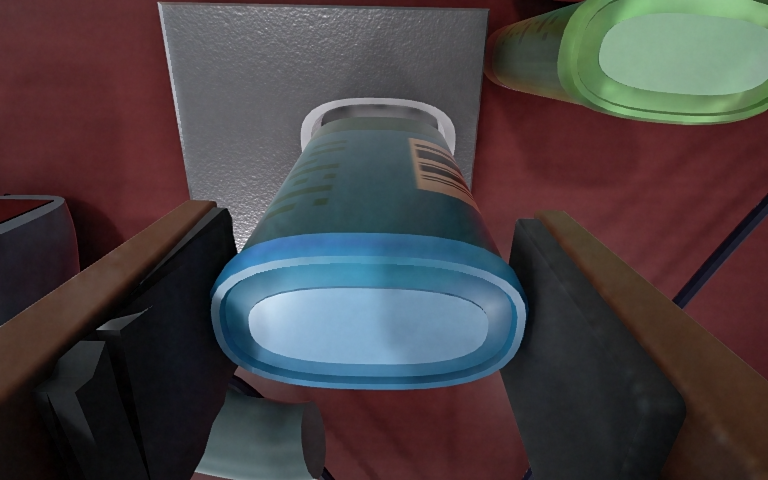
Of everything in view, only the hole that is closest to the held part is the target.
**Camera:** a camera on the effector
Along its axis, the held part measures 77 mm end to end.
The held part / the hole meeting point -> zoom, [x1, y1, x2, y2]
[210, 70, 560, 420]
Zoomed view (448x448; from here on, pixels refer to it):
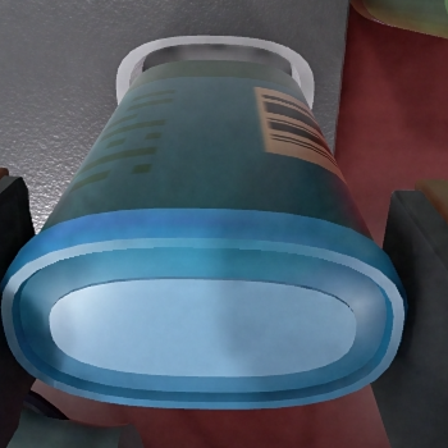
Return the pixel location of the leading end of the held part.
(215, 107)
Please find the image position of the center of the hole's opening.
(214, 93)
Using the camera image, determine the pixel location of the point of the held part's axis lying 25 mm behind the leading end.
(213, 146)
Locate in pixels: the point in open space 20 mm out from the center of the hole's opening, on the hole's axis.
(212, 111)
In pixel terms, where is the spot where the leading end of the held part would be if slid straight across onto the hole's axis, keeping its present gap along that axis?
(213, 100)
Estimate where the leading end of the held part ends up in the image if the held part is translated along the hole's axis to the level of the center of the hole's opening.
(216, 100)
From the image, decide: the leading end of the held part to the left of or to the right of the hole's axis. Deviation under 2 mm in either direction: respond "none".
none
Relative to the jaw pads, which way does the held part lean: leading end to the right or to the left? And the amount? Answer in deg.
0.6° left
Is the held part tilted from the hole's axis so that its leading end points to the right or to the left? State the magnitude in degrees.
0.6° left
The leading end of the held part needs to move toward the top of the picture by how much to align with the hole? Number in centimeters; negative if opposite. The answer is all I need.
+0.2
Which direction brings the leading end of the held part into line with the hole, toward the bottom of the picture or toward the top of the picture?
up
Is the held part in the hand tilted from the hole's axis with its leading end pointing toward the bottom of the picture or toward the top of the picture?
up
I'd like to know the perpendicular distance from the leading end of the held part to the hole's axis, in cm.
0.2
